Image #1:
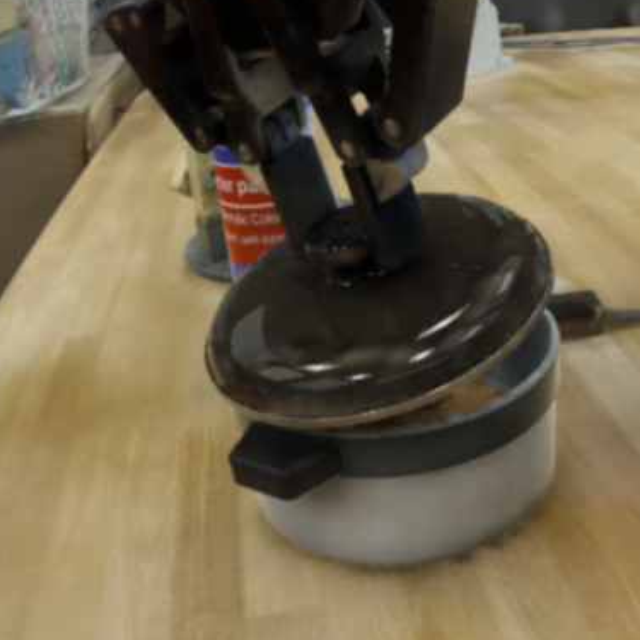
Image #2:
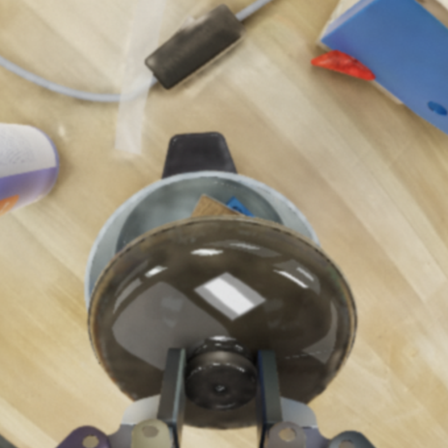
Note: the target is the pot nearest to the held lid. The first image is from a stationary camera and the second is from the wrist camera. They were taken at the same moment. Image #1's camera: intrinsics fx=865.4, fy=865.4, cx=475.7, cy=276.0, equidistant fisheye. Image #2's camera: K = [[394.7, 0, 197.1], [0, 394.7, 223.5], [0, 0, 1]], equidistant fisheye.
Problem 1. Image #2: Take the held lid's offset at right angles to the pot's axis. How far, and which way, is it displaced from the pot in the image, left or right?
4.6 mm right
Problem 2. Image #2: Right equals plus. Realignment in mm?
-4.6 mm
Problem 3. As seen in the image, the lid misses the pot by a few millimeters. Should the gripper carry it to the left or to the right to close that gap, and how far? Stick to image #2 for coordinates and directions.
To the left, 4.6 mm
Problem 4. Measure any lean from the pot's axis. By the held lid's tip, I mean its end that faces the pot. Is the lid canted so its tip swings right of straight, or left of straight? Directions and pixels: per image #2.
Right
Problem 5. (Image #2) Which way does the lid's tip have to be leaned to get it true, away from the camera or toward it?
Away
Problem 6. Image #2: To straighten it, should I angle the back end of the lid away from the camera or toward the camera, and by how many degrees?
Toward the camera, 12 degrees
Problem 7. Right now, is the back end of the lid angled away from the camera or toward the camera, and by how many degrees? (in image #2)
Away from the camera, 12 degrees
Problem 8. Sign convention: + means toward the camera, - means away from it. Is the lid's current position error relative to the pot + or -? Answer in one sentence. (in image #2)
The error is -.
